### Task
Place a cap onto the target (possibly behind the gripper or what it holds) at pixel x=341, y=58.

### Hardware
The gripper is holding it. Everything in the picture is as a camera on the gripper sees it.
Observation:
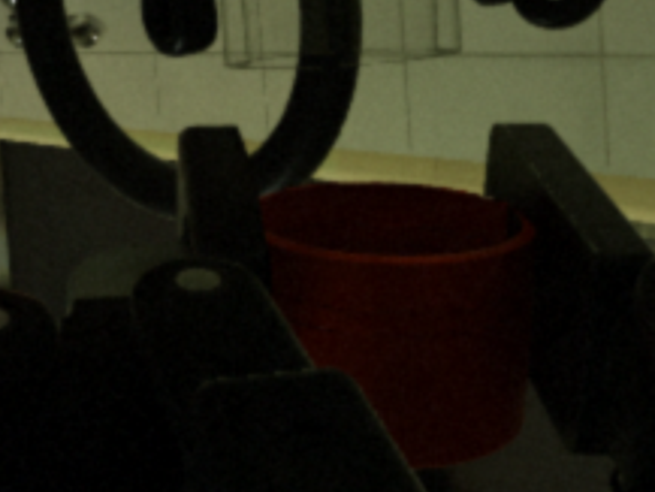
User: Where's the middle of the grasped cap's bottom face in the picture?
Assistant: (384, 216)
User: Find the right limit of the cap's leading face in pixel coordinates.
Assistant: (535, 221)
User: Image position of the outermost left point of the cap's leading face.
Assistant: (238, 211)
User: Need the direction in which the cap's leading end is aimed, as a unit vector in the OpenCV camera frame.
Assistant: [-0.02, -0.98, -0.19]
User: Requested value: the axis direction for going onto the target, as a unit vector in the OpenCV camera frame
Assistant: [-0.08, -0.99, -0.09]
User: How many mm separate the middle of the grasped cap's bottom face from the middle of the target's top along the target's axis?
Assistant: 17.3 mm
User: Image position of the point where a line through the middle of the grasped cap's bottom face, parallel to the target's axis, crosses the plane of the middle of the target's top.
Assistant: (374, 58)
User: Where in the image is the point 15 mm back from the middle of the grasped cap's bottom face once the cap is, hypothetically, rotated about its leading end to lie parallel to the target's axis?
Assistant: (392, 350)
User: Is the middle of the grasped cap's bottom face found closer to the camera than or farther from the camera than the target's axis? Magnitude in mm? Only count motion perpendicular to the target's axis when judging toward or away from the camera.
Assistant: Unclear from this view: probably between 16.0 mm closer and 4.0 mm farther. A closer look or another angle would help.
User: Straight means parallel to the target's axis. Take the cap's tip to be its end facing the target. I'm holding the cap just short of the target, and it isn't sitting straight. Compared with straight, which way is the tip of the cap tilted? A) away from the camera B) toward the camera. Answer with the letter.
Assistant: B
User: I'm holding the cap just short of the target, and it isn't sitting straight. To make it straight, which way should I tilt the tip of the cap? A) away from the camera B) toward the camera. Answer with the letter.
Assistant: A
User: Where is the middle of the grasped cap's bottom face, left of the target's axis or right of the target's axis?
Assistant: Right
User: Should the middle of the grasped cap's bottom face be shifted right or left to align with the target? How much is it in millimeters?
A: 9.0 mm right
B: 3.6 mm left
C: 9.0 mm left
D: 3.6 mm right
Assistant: B
